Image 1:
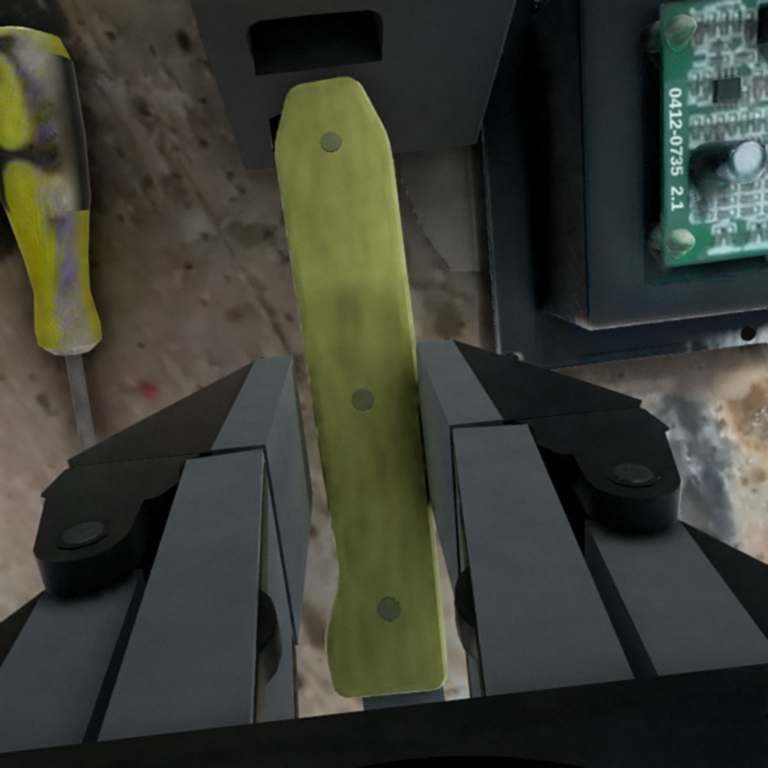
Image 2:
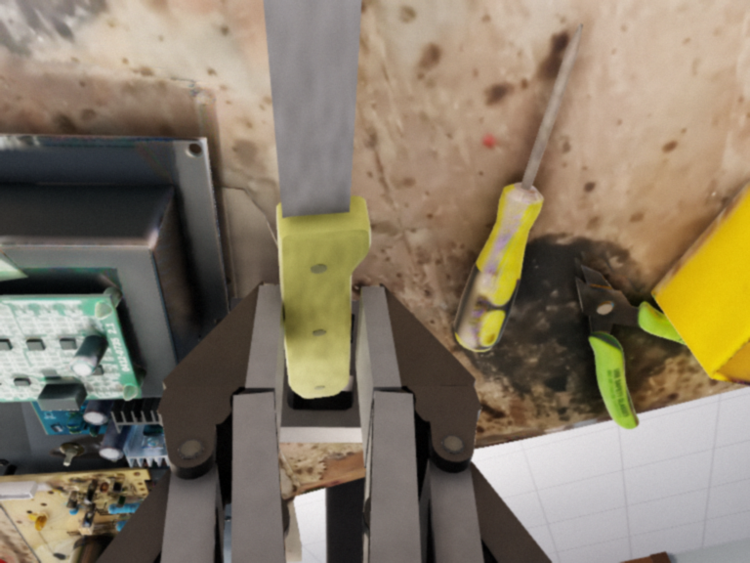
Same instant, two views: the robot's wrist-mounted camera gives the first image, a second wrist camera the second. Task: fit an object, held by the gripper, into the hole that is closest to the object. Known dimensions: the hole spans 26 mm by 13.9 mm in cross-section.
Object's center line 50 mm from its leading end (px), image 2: (318, 331)
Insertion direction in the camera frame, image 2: [-0.07, 0.39, 0.92]
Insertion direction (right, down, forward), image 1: [-0.15, -0.96, 0.23]
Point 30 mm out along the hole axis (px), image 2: (319, 375)
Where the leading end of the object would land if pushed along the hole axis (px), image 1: (317, 42)
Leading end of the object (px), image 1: (324, 89)
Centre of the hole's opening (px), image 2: (320, 392)
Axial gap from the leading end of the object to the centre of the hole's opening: 10.7 mm

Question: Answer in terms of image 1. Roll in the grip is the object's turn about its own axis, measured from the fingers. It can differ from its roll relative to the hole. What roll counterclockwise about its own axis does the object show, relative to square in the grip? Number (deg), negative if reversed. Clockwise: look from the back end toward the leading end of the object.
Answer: 6
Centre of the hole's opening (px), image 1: (316, 43)

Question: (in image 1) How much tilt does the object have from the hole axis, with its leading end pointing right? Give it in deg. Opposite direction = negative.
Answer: 1
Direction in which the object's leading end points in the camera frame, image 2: [-0.08, 0.50, 0.86]

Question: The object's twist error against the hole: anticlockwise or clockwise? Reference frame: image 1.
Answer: The twist error is anticlockwise.

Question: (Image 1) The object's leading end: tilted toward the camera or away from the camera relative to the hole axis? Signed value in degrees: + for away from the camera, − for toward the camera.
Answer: -7

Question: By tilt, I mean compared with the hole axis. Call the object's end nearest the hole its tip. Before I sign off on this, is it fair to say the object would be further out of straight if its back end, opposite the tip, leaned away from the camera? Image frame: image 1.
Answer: Yes
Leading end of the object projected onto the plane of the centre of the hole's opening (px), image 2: (320, 393)
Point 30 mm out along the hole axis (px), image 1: (336, 180)
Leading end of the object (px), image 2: (319, 387)

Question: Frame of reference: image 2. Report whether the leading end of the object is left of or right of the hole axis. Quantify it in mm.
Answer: Left, 0.2 mm
